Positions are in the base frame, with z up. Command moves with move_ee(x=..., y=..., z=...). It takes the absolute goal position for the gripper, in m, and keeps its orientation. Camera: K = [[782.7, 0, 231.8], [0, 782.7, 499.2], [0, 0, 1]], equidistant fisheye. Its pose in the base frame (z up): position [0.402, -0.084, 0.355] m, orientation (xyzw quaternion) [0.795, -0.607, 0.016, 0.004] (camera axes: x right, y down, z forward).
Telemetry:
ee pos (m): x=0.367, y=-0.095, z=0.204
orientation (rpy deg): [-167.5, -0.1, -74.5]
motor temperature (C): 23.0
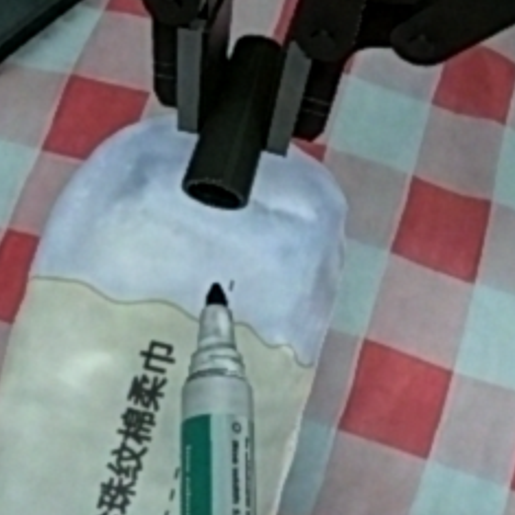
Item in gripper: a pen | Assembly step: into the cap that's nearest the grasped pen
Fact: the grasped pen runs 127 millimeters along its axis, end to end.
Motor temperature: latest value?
23.0 C
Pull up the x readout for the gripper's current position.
0.367 m
